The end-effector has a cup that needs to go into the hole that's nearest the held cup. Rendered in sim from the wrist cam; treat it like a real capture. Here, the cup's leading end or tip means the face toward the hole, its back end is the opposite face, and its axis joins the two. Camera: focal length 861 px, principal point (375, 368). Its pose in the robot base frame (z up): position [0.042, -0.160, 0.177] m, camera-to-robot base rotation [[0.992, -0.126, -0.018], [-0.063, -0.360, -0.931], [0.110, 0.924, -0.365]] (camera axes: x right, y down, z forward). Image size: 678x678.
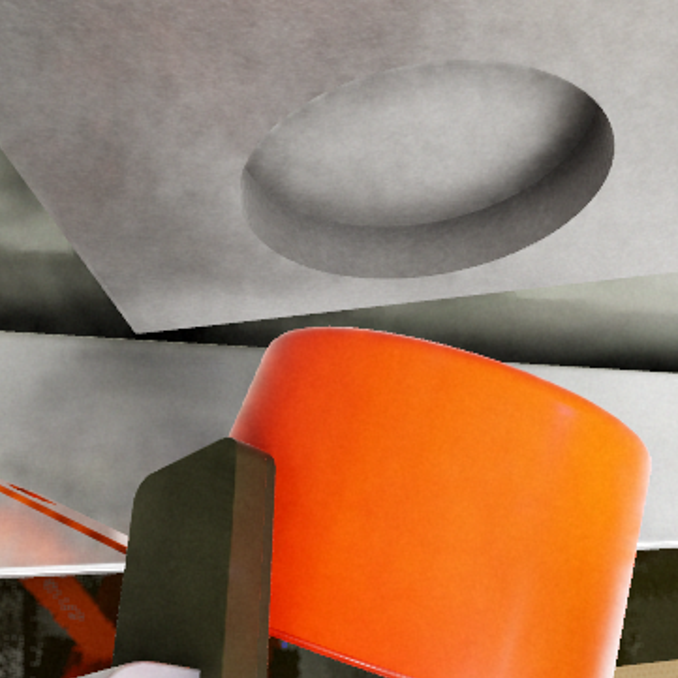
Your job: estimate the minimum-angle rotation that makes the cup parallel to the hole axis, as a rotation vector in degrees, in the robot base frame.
[-5, 25, 0]
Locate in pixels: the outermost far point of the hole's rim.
(439, 274)
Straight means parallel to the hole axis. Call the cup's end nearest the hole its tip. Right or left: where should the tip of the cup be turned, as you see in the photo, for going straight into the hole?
left
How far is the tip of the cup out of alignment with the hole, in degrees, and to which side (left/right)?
25.0 degrees, right
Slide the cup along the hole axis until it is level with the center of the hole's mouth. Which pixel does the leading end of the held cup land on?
(423, 190)
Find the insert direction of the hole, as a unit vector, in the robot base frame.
[0.00, 0.00, -1.00]
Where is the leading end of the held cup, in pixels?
(455, 402)
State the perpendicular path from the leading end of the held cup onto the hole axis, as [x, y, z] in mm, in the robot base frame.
[0.5, -0.3, 0.0]
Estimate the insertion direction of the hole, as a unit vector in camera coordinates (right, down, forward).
[-0.11, -0.92, 0.37]
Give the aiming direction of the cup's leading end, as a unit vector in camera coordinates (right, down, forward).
[0.31, -0.92, 0.24]
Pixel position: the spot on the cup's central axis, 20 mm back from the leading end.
(417, 525)
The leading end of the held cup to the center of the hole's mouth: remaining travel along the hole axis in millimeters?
39 mm
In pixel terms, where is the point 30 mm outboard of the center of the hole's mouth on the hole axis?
(451, 349)
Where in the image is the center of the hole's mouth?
(426, 191)
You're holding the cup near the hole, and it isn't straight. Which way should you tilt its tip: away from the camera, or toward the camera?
away
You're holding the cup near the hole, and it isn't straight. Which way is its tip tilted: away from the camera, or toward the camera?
toward
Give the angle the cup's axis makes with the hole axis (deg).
25.2°
